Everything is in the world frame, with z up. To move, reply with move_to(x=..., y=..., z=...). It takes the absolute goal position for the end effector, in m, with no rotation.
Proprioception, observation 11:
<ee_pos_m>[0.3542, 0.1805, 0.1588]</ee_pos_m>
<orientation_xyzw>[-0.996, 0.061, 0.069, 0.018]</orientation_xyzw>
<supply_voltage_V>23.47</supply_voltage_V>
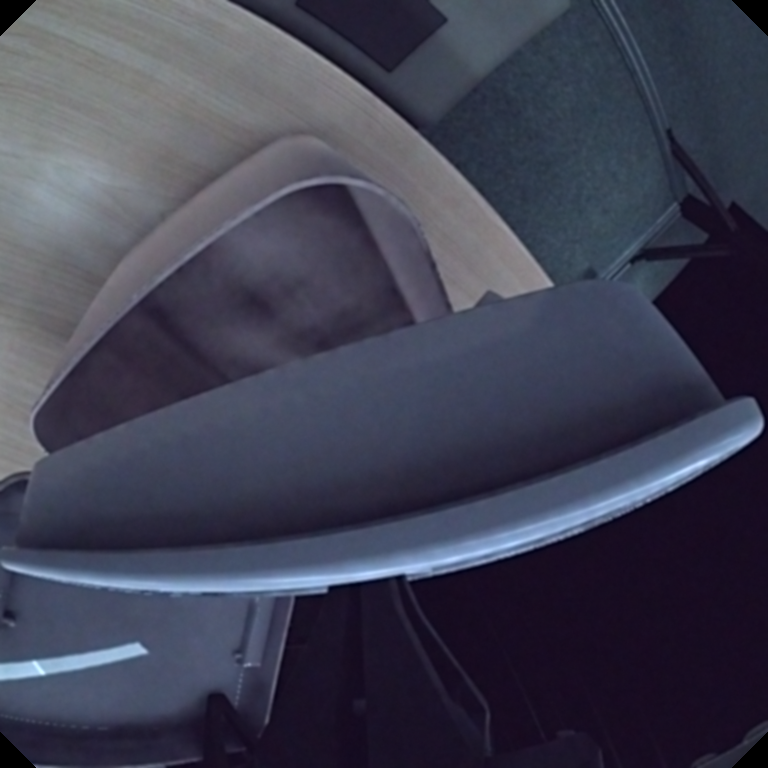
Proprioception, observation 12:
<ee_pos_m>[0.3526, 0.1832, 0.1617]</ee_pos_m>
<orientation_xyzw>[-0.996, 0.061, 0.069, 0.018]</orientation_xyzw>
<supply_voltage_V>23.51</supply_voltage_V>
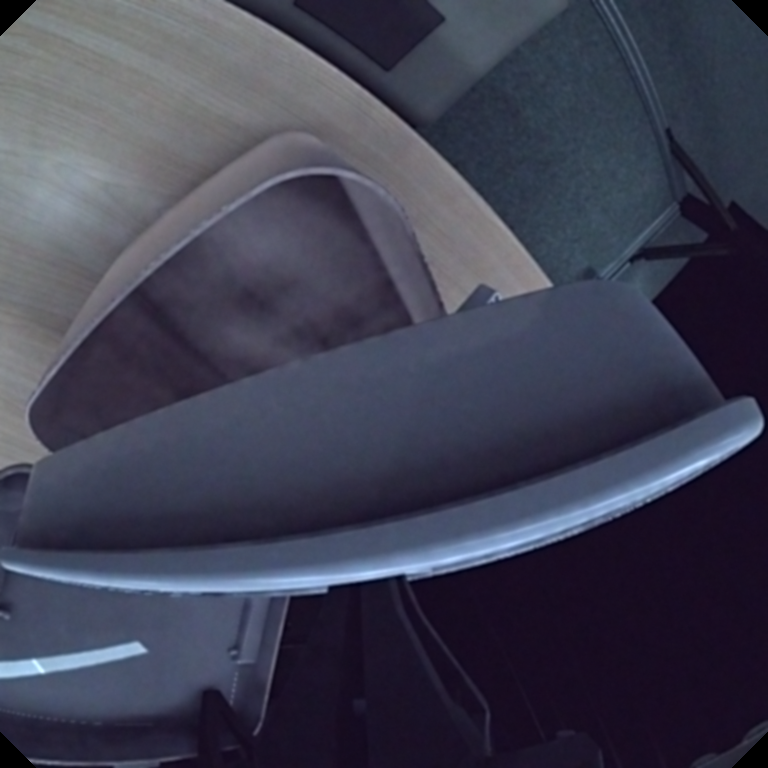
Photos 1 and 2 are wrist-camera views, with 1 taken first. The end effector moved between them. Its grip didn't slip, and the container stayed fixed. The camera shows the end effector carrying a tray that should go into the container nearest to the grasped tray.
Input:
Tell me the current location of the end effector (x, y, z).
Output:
[0.3526, 0.1832, 0.1617]
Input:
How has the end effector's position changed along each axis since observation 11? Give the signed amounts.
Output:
[-0.0016, 0.0027, 0.0029]
